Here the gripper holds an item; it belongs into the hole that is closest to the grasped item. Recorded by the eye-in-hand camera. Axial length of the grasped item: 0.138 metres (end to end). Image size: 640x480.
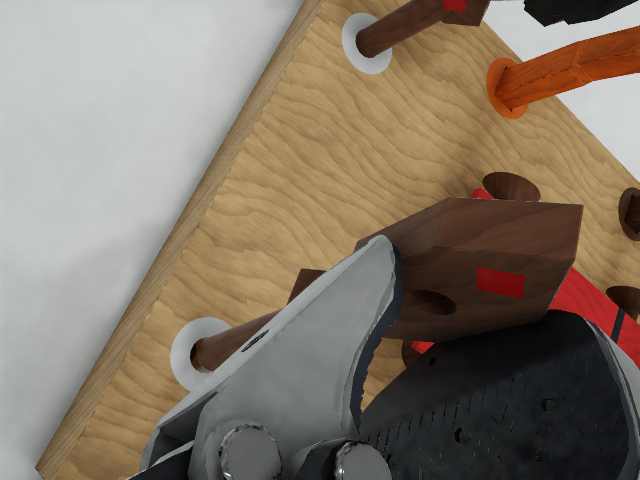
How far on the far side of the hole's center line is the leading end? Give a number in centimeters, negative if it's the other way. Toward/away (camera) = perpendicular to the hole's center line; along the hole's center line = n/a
0.0

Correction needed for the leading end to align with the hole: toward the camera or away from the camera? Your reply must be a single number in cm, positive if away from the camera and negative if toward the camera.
0.0

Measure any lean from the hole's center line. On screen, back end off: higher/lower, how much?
Higher, 11°

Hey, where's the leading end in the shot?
(210, 355)

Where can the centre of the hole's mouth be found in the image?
(207, 355)

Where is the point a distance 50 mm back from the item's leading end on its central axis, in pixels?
(285, 330)

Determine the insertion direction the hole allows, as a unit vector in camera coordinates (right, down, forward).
[-0.53, 0.08, 0.84]

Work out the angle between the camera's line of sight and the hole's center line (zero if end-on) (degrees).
23°

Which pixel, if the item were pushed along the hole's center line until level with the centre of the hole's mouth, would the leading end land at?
(208, 355)
